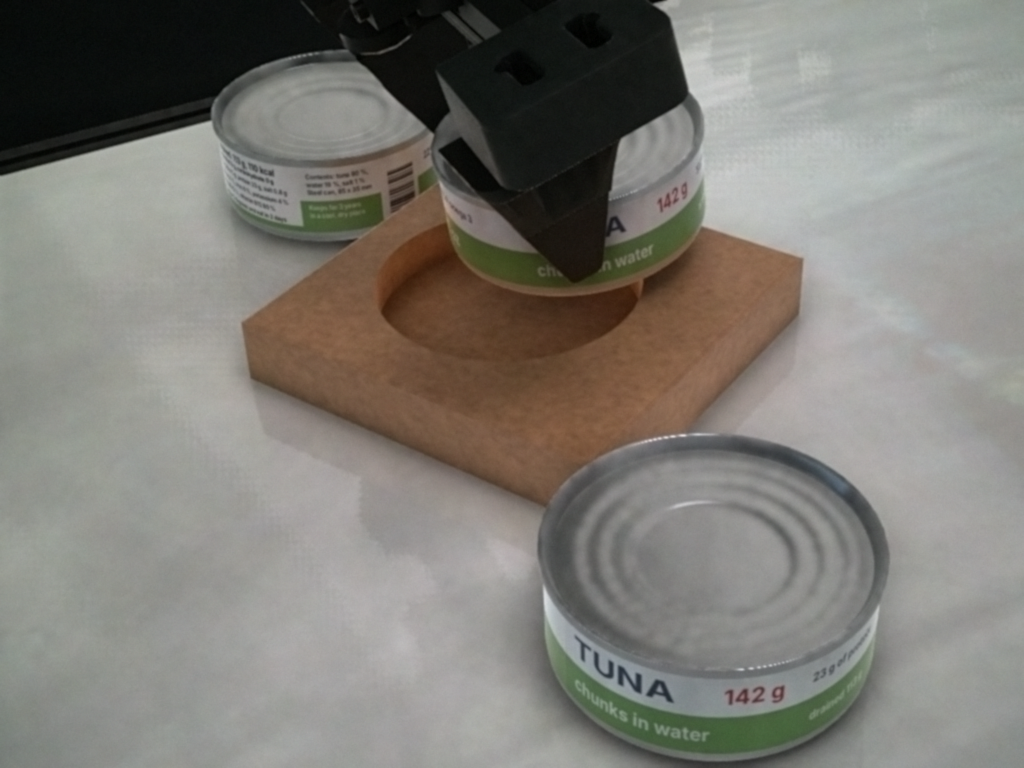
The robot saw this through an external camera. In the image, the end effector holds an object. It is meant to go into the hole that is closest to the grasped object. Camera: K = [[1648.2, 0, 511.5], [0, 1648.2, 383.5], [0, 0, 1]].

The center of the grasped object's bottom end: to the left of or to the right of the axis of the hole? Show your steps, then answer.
Leading end at (578, 223), hole at (508, 281)
Gap along the axis ≈ 6.8 mm
Pushed straight in, it lands at (578, 241)
Its miss has a component of 71.5 px to the right
Scale that way ≈ 3.11 px/mm
Offset = 71.5 / 3.11 = 23.0 mm
Answer: Right
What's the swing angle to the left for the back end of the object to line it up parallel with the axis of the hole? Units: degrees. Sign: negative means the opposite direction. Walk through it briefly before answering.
Leading end at (578, 223)
10 mm back along its center line: (574, 198)
If it were straight, that would be at (577, 197)
The difference has a component of 3.0 px to the left
At about 3.12 px/mm, that's 3.0 / 3.12 = 1.0 mm
Its back end leans asin(1.0 / 10) = 6° that way, so its leading end points to the right
Answer: -6
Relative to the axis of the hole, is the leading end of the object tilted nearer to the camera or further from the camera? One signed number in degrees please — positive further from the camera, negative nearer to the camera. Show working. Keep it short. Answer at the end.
If it were straight, the object would be seen about 58° from end-on
It's seen about 56° from end-on
Its back end leans 58 - 56 = 2° nearer to the camera, so its leading end points further from the camera
Answer: 2
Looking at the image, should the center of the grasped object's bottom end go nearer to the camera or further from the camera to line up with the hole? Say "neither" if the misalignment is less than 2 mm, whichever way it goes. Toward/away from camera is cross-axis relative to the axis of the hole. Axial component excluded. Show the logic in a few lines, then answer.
Leading end at (578, 223), hole at (508, 281)
Gap along the axis ≈ 6.8 mm
Pushed straight in, it lands at (578, 241)
Its miss has a component of 37.3 px further from the camera
Scale that way ≈ 1.69 px/mm
Offset = 37.3 / 1.69 = 22.1 mm
Answer: Nearer
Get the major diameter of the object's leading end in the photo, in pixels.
248 px
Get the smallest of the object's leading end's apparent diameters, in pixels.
140 px
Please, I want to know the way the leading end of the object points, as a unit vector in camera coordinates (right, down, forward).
[0.14, 0.76, 0.63]
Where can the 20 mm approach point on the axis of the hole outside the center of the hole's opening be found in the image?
(505, 227)
